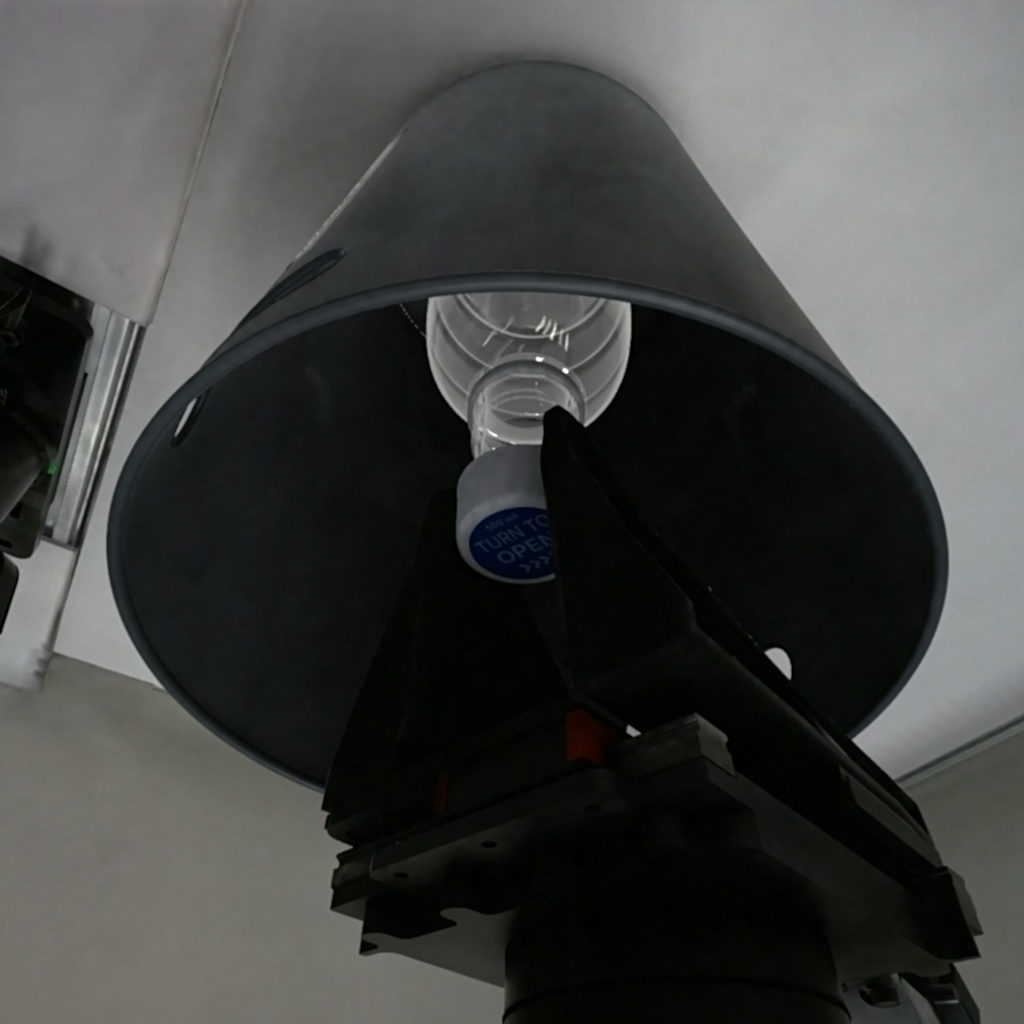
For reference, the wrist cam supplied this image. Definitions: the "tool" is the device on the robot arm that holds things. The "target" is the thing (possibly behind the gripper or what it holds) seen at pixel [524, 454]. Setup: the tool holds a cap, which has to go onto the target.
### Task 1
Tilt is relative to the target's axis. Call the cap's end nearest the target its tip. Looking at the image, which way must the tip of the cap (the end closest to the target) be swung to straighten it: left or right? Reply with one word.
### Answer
right
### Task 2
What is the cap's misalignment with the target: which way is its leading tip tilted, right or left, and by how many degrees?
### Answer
Left, 2 degrees
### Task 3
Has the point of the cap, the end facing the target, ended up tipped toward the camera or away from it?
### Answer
Toward the camera
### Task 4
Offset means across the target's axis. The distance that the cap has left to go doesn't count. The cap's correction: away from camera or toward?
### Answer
Toward the camera.
